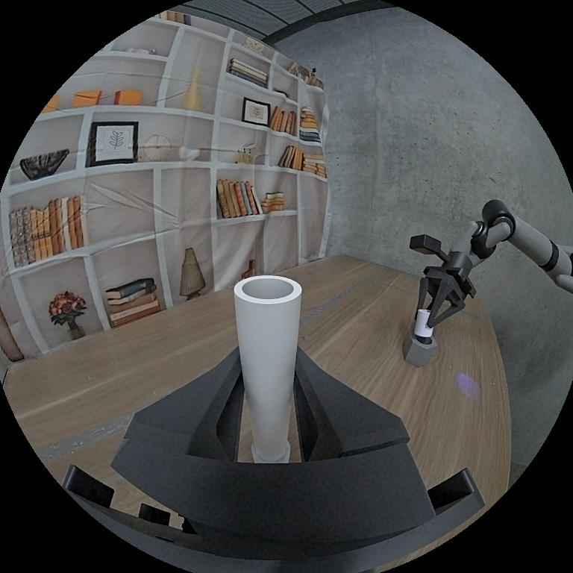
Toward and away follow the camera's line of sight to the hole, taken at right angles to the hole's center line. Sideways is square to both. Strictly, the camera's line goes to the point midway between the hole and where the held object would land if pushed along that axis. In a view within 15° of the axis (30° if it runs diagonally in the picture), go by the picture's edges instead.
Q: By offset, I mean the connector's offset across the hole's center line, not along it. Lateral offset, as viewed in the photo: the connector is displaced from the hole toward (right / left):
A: Left

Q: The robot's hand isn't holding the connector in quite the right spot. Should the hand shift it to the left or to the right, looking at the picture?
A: It should shift it to the right.

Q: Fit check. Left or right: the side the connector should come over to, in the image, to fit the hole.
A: Right

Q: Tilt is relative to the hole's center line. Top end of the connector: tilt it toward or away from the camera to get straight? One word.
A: toward

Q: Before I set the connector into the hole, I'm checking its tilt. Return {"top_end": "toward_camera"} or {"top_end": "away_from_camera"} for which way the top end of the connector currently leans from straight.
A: {"top_end": "away_from_camera"}

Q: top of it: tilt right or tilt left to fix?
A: right

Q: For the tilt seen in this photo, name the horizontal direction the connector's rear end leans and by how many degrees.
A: Left, 11°
